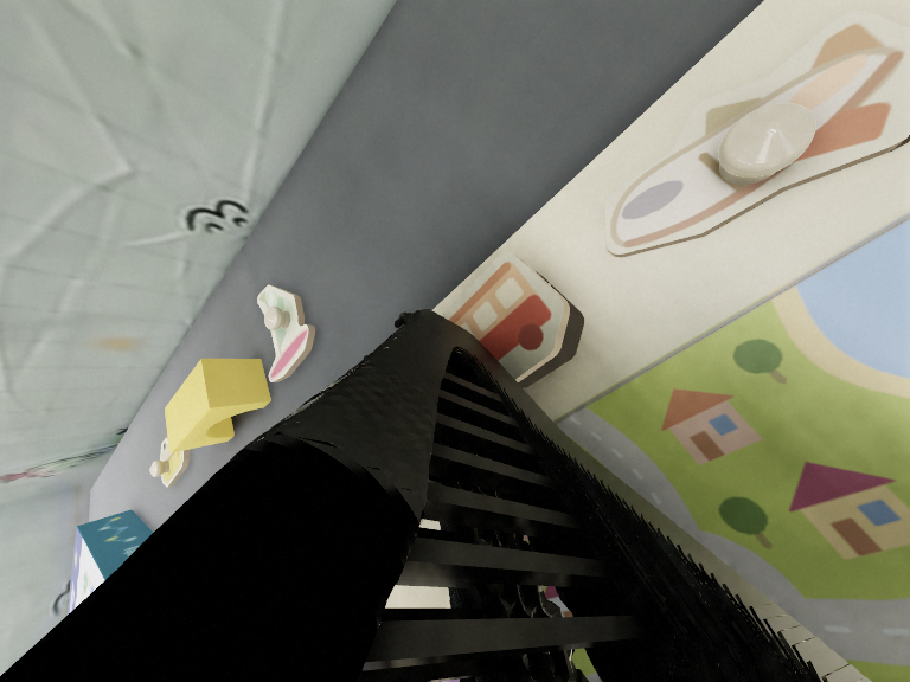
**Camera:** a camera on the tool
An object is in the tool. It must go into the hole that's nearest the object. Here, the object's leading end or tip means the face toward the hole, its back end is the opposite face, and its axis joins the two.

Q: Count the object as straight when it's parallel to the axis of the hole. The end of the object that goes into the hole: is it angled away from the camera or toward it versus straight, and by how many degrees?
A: Toward the camera, 9.3°
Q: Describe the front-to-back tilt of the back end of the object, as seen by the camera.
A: Leaning away from the camera
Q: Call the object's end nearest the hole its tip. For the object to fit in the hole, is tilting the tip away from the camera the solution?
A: Yes
